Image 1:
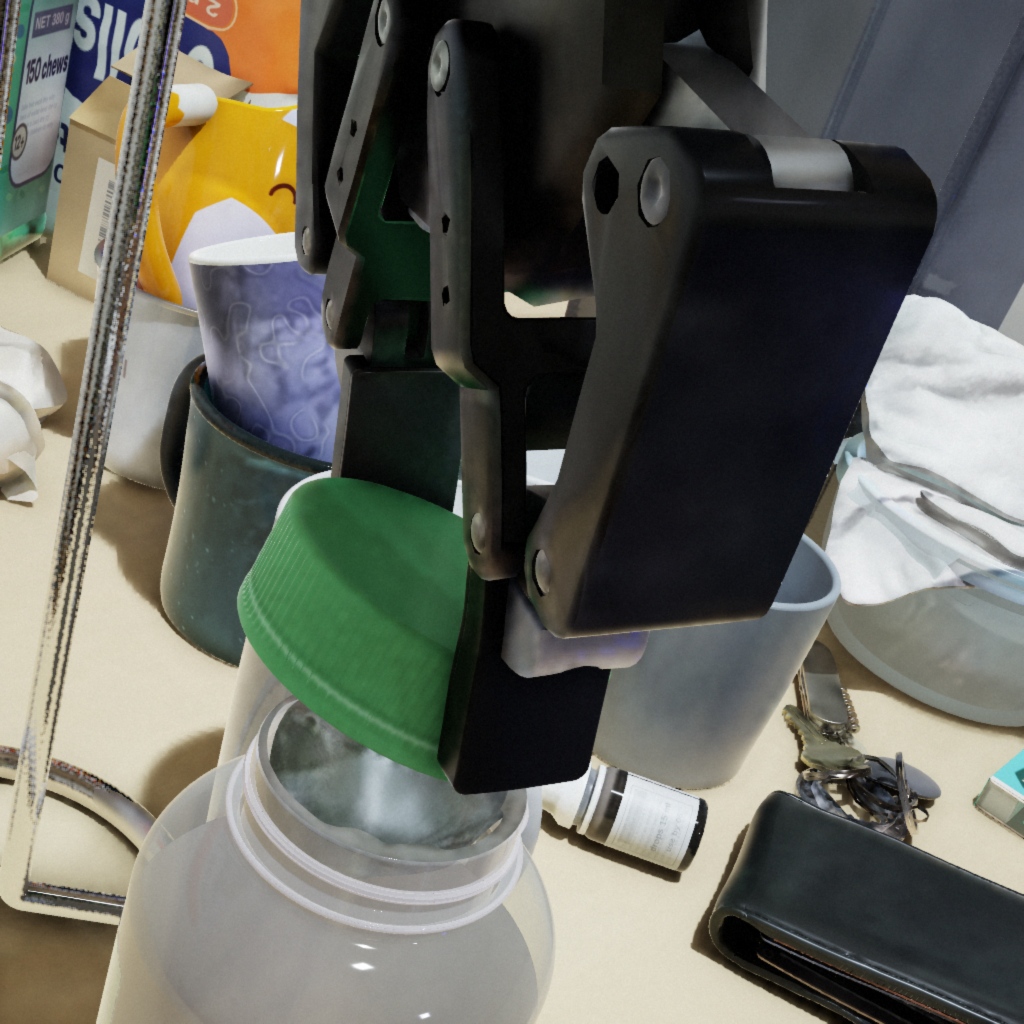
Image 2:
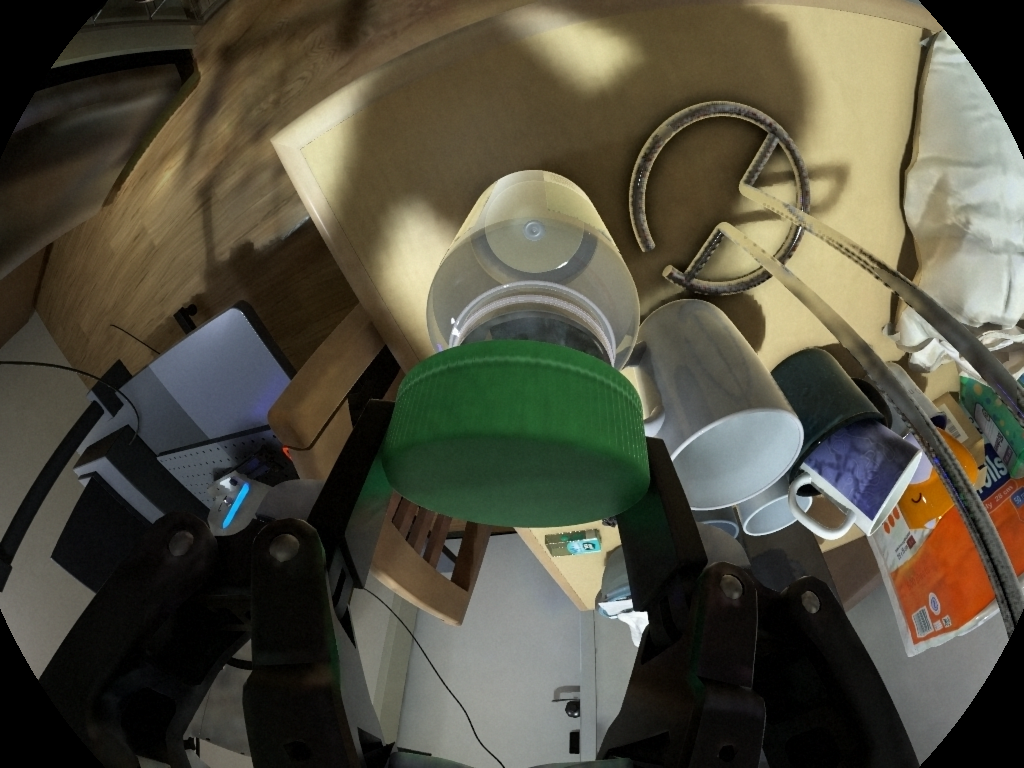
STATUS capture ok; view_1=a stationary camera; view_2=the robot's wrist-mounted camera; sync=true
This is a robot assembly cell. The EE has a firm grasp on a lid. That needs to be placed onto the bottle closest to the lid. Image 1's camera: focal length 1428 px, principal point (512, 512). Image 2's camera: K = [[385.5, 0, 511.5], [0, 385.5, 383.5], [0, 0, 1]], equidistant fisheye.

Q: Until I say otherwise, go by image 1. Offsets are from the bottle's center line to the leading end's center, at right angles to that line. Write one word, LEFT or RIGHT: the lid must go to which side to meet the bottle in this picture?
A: RIGHT
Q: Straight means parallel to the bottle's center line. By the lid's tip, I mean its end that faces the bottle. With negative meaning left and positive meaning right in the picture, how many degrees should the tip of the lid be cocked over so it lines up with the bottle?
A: 12.0°
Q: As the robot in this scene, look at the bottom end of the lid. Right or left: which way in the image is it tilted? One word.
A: left
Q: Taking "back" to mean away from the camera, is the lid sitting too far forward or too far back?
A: too far forward
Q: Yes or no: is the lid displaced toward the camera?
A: Yes
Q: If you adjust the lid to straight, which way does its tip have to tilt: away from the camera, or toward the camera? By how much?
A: Away from the camera, 8.1 degrees
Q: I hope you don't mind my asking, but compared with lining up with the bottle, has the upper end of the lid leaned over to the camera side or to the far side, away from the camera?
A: Far side
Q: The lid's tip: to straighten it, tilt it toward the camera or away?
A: Away, by 8.1°.
